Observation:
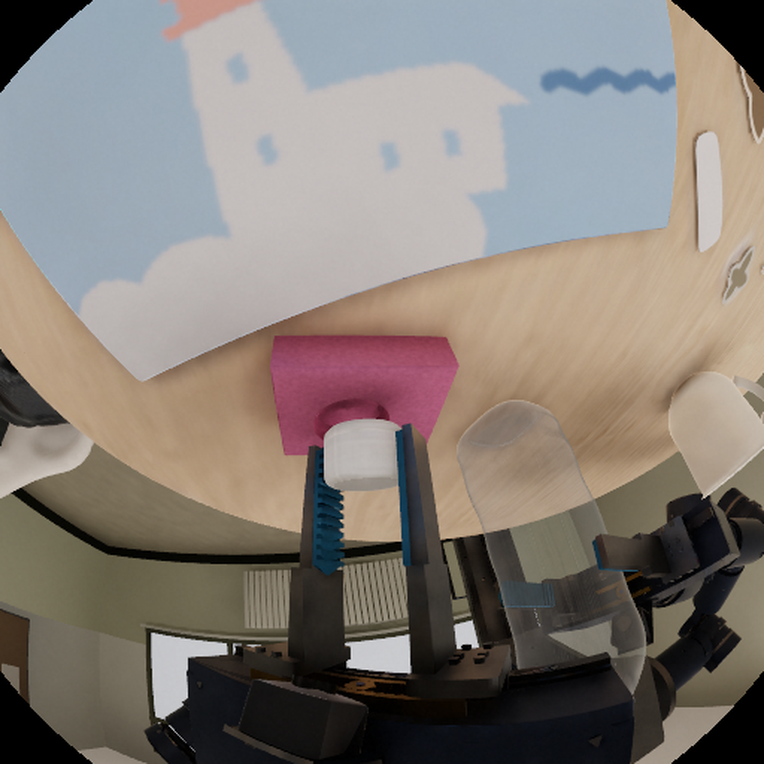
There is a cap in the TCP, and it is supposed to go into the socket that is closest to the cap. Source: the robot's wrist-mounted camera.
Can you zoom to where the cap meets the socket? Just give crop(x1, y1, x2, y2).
crop(240, 280, 460, 500)
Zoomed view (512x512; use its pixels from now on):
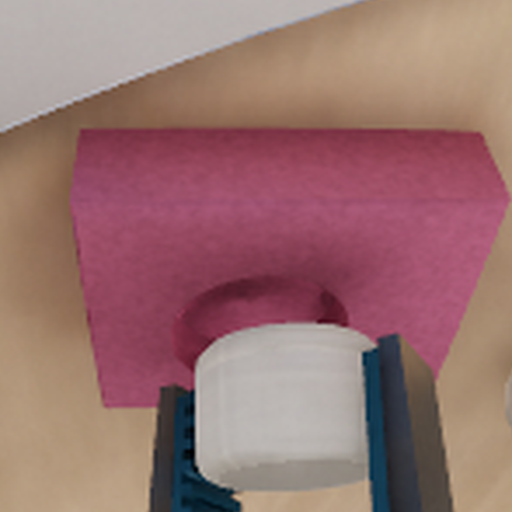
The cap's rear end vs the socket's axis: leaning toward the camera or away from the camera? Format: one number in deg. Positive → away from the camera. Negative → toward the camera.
15
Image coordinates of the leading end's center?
x=289, y=354
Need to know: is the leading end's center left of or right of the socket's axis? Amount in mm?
right, 5 mm
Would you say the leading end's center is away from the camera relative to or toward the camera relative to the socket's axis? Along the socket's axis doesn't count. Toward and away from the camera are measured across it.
toward
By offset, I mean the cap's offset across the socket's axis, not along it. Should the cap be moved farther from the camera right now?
Yes
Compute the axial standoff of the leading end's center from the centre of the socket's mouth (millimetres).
12 mm
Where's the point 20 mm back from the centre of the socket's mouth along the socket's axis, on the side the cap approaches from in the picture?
x=271, y=424
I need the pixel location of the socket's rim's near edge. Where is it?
x=251, y=277
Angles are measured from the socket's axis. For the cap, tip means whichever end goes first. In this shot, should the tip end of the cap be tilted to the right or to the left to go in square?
It should be tilted to the left.
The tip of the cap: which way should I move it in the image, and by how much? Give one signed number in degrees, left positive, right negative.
5°
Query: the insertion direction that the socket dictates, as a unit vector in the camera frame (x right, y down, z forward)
[-0.15, -0.72, 0.68]
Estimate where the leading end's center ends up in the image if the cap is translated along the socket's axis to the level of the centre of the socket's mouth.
x=281, y=299
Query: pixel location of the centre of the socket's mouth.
x=260, y=335
